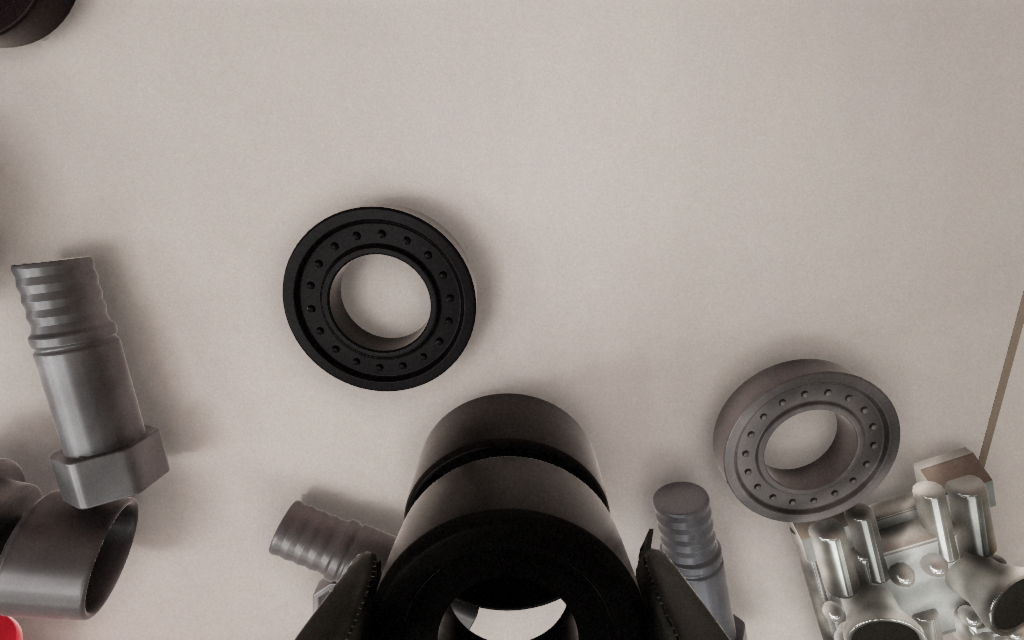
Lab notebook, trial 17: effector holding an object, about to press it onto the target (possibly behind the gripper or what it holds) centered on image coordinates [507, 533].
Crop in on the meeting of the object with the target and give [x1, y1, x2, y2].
[370, 270, 740, 640]
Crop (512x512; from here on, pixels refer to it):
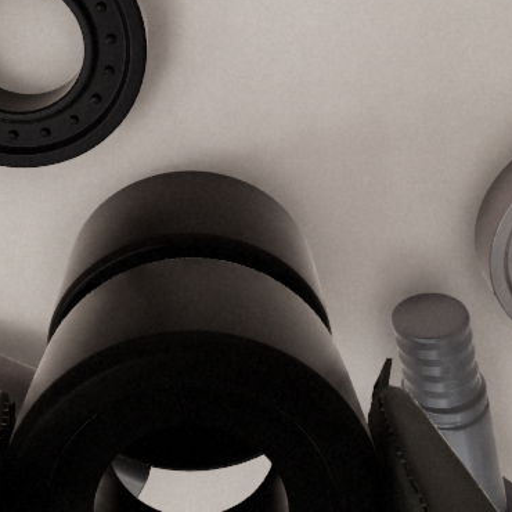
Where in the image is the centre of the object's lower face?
(192, 402)
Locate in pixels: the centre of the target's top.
(190, 363)
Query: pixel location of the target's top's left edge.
(44, 363)
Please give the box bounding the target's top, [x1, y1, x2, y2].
[46, 237, 334, 474]
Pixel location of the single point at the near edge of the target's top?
(191, 237)
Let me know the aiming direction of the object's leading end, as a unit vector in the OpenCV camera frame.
[0.00, -0.14, 0.99]
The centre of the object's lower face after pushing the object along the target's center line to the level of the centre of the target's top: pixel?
(192, 363)
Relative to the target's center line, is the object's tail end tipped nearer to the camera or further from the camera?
nearer
